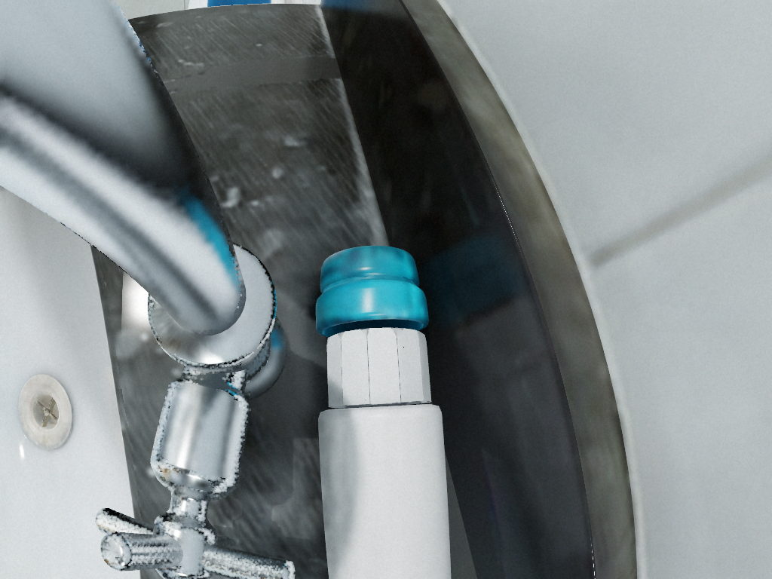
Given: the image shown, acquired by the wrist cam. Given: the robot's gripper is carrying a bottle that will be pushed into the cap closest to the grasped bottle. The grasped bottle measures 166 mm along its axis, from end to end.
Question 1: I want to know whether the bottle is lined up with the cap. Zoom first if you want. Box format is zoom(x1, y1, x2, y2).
zoom(150, 159, 570, 579)
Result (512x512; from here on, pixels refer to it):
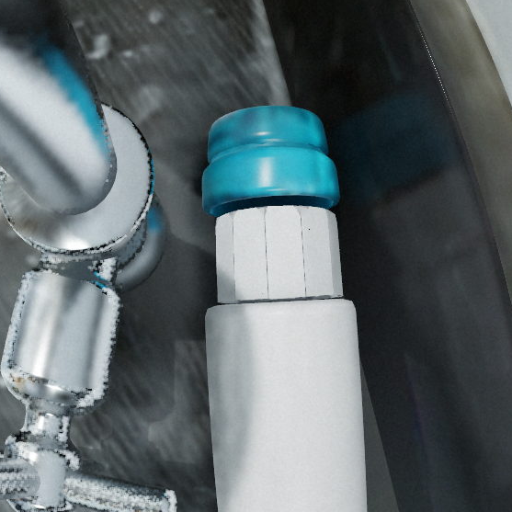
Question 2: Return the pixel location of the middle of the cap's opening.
(271, 208)
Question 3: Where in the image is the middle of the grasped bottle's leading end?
(275, 220)
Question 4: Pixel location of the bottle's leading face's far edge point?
(275, 231)
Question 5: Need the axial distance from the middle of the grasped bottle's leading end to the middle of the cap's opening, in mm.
3.7 mm
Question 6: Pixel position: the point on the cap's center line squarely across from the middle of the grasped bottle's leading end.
(272, 221)
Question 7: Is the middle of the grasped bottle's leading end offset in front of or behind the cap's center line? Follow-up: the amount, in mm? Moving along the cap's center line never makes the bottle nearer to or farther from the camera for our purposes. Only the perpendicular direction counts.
in front, 2.6 mm
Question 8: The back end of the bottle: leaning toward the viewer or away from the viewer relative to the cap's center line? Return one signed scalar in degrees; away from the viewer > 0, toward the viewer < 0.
-3
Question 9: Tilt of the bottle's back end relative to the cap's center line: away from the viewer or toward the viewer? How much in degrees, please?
toward, 3°
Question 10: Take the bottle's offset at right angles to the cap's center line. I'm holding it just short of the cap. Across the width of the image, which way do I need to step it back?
To the left.
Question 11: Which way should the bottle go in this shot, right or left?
It should go left.
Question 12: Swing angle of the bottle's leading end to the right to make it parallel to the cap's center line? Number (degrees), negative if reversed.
-1
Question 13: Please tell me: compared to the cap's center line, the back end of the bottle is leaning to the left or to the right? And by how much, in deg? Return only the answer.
left, 1°
